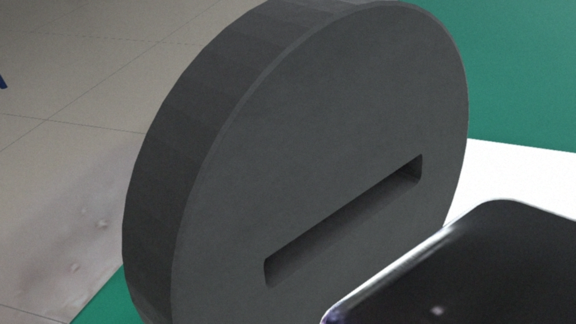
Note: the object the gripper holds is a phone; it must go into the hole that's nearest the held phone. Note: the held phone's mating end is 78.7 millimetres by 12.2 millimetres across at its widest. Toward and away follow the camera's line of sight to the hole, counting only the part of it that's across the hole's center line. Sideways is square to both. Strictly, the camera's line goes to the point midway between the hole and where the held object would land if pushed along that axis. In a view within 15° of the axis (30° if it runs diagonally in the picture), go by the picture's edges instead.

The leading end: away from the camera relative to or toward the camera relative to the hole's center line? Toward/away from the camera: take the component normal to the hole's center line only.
Toward
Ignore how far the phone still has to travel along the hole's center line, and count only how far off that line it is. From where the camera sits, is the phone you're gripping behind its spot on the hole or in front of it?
In front
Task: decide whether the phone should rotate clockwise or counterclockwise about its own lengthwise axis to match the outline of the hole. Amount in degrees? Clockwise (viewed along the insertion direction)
0°
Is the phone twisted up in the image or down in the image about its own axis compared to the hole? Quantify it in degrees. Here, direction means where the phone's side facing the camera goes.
0°
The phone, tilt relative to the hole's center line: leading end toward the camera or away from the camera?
Away
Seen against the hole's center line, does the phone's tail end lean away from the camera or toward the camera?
Toward
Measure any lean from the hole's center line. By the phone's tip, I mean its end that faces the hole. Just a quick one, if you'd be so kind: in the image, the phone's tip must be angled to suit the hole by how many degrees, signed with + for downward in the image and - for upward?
-2°
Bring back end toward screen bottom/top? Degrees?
Toward screen bottom, 2°
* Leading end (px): [409, 264]
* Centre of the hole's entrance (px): [352, 215]
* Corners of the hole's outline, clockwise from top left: [262, 260], [422, 152], [421, 181], [266, 292]
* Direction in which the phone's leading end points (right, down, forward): [-0.62, -0.27, 0.74]
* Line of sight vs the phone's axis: 57°
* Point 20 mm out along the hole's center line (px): [399, 241]
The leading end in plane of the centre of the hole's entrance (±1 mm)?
No
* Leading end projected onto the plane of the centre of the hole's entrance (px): [318, 213]
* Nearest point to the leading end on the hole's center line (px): [439, 263]
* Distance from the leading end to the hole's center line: 19.0 mm
